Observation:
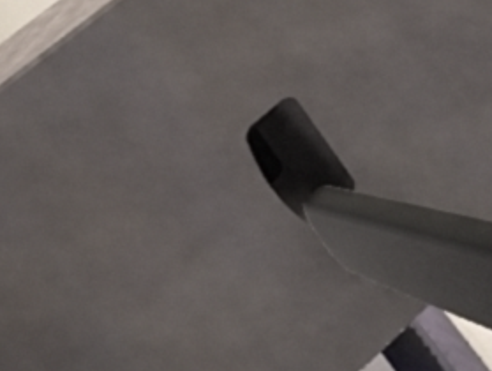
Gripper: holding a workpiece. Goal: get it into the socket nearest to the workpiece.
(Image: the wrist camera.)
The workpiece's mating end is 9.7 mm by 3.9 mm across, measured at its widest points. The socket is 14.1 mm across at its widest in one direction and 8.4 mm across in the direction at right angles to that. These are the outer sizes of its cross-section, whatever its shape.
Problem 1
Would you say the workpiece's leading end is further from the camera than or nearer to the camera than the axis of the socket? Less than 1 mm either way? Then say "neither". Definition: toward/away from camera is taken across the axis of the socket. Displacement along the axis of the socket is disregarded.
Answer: nearer

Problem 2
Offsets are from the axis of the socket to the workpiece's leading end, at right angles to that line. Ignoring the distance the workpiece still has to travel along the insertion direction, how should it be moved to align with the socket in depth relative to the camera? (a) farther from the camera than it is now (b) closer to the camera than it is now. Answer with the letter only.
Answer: a

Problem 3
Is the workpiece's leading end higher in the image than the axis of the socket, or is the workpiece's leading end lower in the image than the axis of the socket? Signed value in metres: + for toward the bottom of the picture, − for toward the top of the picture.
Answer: 0.0054

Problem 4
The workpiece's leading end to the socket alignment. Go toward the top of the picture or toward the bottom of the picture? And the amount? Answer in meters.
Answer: up, 0.0054 m

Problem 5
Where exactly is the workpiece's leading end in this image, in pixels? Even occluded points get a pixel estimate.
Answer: (330, 227)

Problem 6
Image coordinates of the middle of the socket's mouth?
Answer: (298, 163)

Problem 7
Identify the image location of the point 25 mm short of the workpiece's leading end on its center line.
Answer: (444, 265)

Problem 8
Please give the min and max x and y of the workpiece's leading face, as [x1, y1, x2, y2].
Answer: [297, 184, 365, 267]

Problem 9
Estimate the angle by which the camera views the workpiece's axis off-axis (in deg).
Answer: 23°

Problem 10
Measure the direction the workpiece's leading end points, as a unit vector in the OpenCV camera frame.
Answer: [-0.45, 0.05, 0.89]

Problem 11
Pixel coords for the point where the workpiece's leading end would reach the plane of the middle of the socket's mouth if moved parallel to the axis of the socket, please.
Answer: (245, 200)
